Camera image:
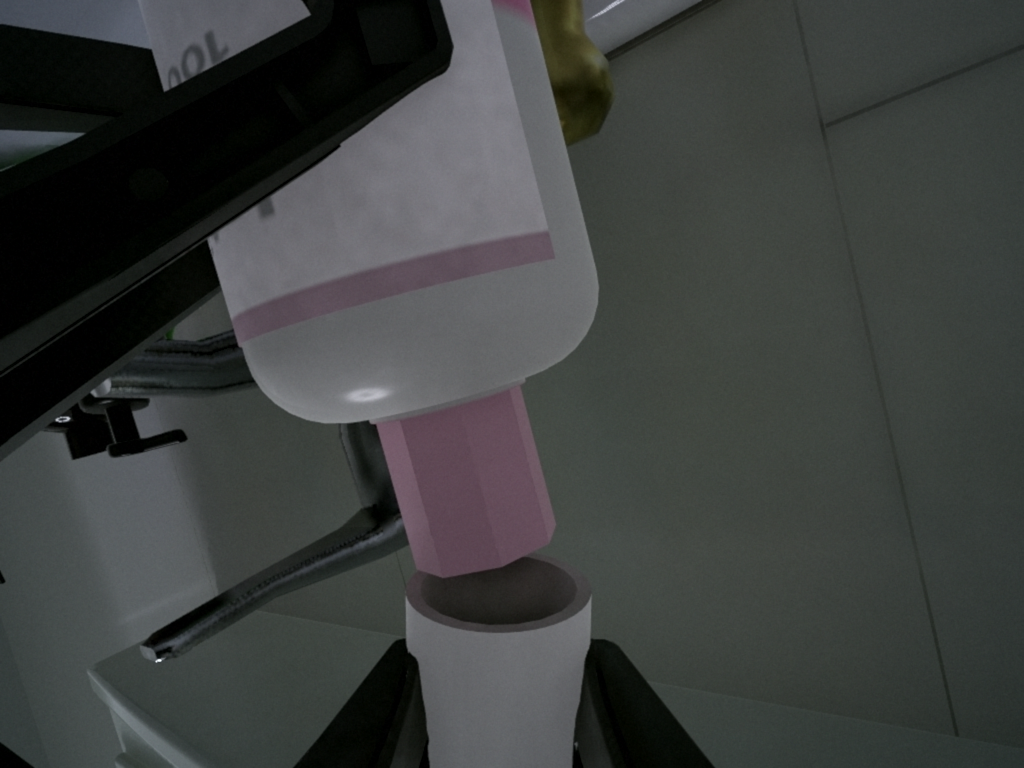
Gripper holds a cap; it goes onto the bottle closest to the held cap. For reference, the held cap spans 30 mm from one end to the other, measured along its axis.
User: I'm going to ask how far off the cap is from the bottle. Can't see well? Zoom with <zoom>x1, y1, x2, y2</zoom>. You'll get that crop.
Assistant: <zoom>340, 388, 720, 768</zoom>
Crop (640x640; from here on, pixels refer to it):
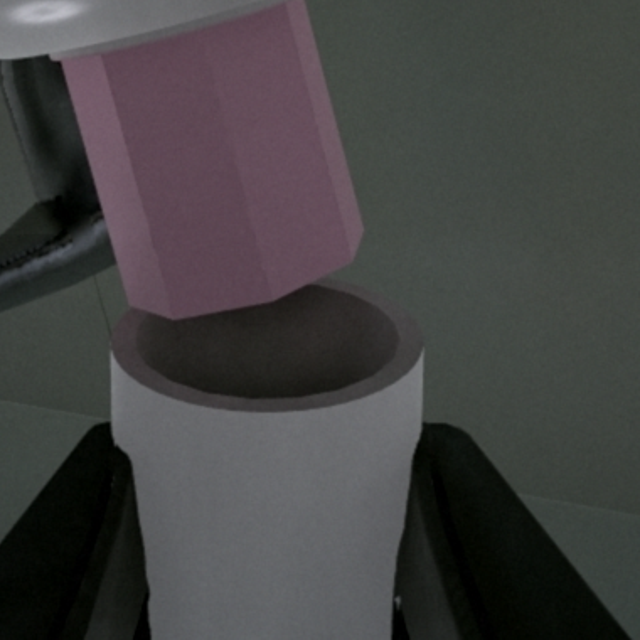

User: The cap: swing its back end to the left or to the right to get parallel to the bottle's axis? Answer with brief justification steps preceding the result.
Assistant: Leading end at [267, 333]
20 mm back along its center line: [266, 572]
If it were straight, that would be at [333, 577]
The difference has a component of 64.8 px to the left
At about 12.93 px/mm, that's 64.8 / 12.93 = 5.0 mm
Its back end leans asin(5.0 / 20) = 14° that way, so its leading end points to the right
Answer: right

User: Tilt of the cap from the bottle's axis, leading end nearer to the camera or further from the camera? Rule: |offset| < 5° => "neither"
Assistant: nearer

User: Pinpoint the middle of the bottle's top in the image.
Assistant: [249, 267]

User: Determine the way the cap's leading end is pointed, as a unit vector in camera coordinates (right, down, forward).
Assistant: [0.01, -0.99, -0.17]

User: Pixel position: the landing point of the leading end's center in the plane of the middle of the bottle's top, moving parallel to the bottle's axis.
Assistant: [249, 268]
